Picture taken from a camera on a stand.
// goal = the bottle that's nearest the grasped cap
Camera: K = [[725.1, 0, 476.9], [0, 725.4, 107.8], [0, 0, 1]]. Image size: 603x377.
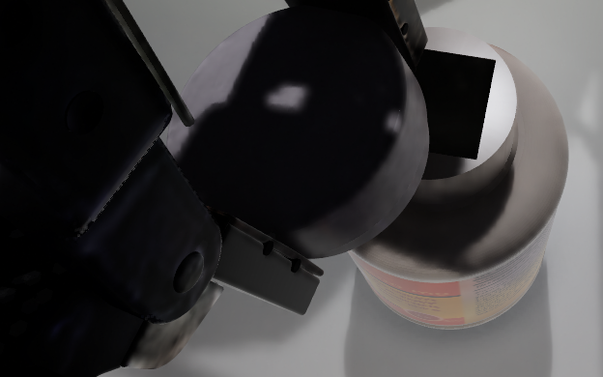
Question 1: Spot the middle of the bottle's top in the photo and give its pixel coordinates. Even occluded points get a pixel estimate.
(431, 99)

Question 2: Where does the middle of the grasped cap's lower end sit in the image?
(327, 154)

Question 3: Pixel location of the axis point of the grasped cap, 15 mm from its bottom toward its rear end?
(286, 114)

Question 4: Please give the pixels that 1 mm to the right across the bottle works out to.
5.3

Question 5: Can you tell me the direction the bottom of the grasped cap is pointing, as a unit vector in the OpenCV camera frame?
[0.24, 0.46, 0.85]

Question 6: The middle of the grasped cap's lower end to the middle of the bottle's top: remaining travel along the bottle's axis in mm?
7 mm

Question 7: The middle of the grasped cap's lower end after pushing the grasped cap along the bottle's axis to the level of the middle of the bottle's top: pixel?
(335, 169)

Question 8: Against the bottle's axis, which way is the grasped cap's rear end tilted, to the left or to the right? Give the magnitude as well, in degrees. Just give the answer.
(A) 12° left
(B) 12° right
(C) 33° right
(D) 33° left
A

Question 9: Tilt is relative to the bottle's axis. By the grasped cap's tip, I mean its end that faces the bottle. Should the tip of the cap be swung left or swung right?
It should be swung left.

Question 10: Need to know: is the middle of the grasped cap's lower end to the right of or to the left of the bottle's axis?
left

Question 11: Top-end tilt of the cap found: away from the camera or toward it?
The top end is tilted 7° away from the camera.

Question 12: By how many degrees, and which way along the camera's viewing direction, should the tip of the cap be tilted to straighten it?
7° away from the camera

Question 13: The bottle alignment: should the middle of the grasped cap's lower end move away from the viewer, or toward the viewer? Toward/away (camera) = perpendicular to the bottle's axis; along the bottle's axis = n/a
away

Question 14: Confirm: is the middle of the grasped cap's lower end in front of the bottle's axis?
yes
